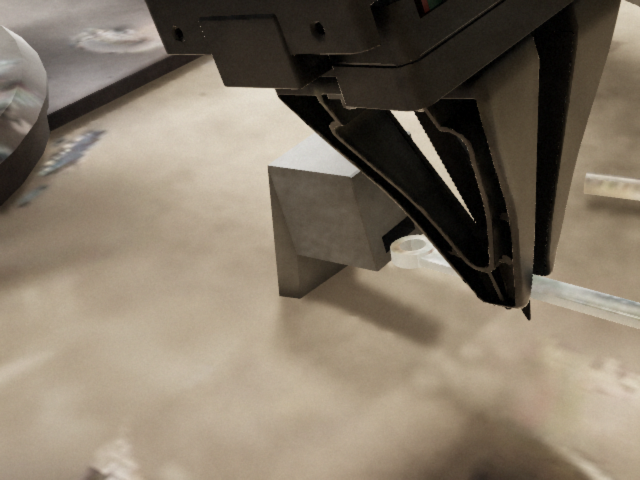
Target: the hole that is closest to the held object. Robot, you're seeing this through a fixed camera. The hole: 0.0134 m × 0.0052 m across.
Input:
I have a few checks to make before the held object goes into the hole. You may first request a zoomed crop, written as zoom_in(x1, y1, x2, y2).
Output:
zoom_in(340, 190, 470, 320)
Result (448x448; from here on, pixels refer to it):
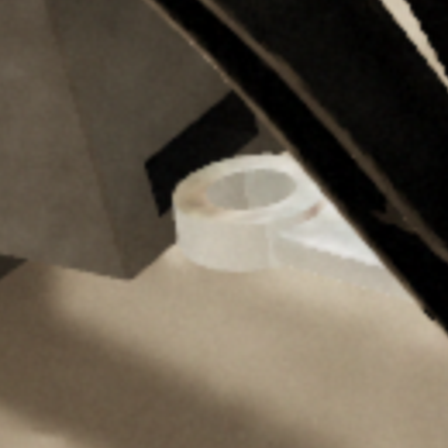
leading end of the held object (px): [194, 195]
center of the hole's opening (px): [202, 147]
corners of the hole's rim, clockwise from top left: [143, 162], [245, 79], [259, 133], [159, 217]
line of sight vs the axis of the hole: 50°
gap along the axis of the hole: 3.7 mm
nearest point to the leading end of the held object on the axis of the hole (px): [237, 154]
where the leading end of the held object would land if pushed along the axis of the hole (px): [159, 189]
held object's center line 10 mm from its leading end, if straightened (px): [292, 214]

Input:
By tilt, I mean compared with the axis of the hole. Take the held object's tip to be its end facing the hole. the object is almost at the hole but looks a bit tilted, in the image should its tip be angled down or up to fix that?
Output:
its tip should be angled down.

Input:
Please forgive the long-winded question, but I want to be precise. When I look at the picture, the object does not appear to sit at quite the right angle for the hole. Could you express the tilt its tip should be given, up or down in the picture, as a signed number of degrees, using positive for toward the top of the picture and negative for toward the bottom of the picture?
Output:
-4°

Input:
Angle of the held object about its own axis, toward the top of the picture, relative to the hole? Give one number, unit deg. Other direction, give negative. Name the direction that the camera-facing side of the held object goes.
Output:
+7

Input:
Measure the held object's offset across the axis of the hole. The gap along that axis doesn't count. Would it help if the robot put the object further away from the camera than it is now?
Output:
Yes

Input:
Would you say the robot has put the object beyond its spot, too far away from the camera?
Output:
No
